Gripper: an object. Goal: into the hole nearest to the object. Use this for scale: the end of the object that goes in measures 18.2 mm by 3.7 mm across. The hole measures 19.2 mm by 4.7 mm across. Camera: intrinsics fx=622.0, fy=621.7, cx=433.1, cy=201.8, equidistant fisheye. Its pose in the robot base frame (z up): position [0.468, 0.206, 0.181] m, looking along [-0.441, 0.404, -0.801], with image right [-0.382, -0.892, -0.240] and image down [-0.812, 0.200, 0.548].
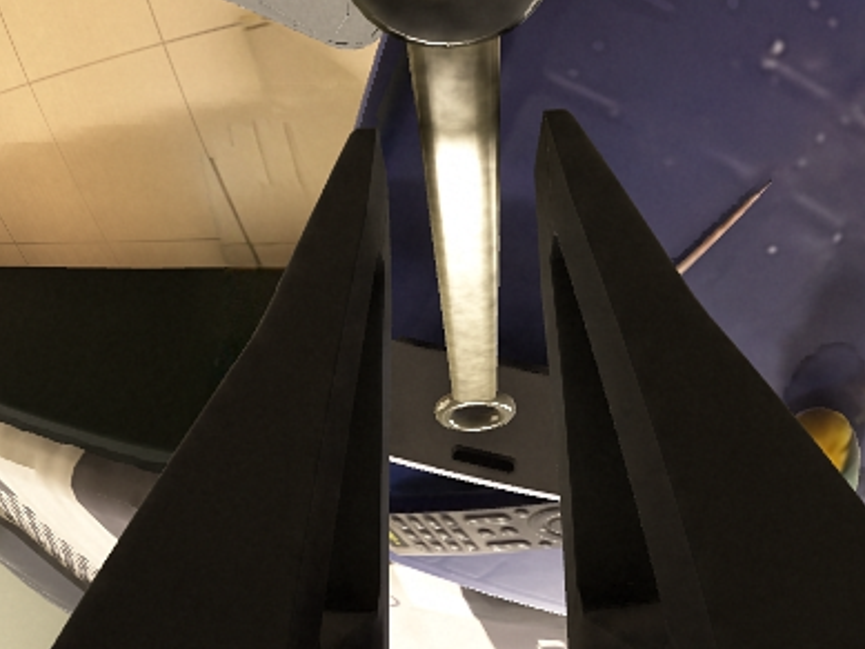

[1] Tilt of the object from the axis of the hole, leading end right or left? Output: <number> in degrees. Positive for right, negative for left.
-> 1
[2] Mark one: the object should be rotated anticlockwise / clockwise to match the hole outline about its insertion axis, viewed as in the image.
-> clockwise
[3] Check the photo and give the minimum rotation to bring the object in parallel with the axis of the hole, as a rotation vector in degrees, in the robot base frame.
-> [-4, -13, -4]
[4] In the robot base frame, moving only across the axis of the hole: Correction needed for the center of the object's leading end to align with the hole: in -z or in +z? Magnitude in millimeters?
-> +z, 3.8 mm
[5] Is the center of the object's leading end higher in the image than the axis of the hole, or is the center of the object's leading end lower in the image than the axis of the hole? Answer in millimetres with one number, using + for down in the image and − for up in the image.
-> -4.8
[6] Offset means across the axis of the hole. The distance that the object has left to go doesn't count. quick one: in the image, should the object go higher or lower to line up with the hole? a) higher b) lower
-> b
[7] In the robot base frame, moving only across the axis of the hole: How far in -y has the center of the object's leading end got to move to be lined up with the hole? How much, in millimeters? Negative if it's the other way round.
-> 2.0
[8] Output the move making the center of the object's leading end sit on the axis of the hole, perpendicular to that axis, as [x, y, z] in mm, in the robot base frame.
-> [-3.0, -2.0, 3.8]
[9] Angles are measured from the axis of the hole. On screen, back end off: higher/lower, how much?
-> Higher, 14°
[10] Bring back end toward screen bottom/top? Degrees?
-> Toward screen bottom, 14°
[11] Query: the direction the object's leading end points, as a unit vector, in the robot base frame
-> [-0.91, 0.36, -0.21]
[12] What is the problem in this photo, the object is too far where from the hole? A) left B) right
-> A
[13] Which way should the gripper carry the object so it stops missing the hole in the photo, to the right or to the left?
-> It should carry it to the right.
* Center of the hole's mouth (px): (483, 458)
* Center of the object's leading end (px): (476, 426)
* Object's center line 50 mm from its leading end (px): (470, 310)
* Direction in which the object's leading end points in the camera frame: [0.08, 0.69, 0.72]
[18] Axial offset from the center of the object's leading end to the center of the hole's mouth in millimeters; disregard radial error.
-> Unclear from nearly end-on: roughly 20 to 39 mm. A look from the side would help.
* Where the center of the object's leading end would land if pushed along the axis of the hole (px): (476, 442)
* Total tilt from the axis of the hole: 14 deg
